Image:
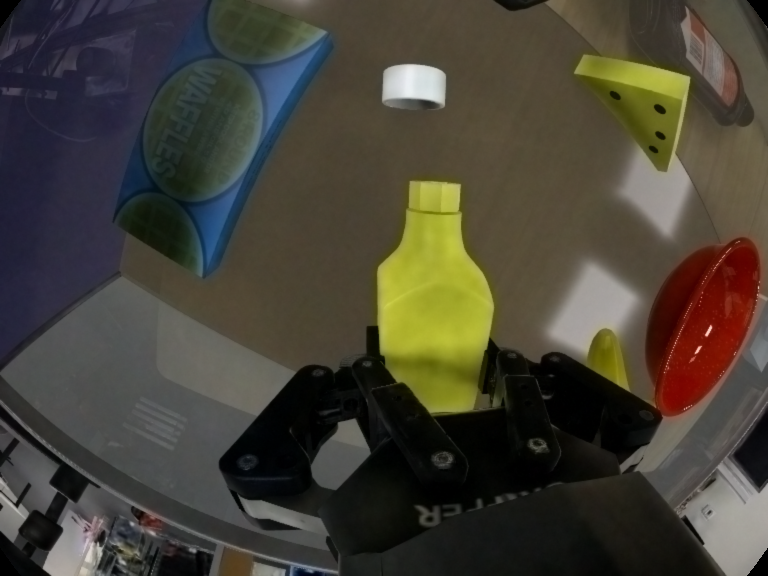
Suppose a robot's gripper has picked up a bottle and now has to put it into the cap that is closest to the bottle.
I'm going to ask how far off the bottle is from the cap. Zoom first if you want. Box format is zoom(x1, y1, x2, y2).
zoom(330, 20, 670, 360)
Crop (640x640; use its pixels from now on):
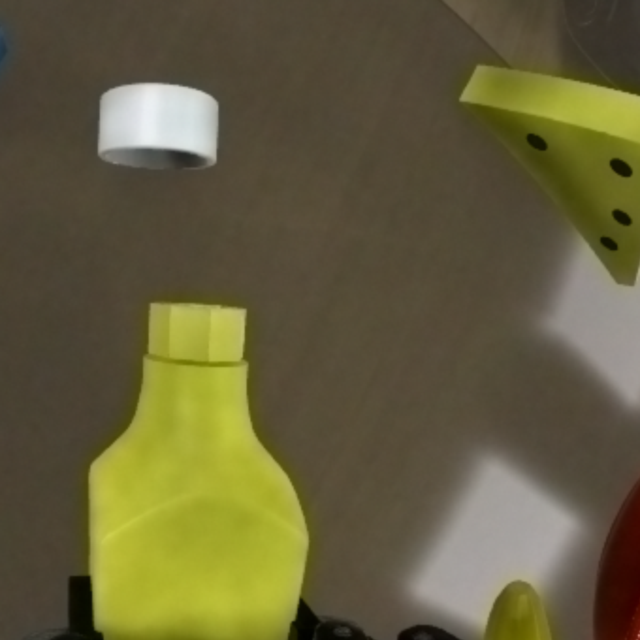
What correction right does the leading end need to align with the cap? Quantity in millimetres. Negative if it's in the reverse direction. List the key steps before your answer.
Leading end at (198, 305), cap at (157, 158)
Gap along the axis ≈ 33.6 mm
Pushed straight in, it lands at (205, 157)
Its miss has a component of 48.5 px right
Scale that way ≈ 4.52 px/mm
Offset = 48.5 / 4.52 = 10.7 mm
=> -10.7
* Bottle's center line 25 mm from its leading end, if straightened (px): (191, 413)
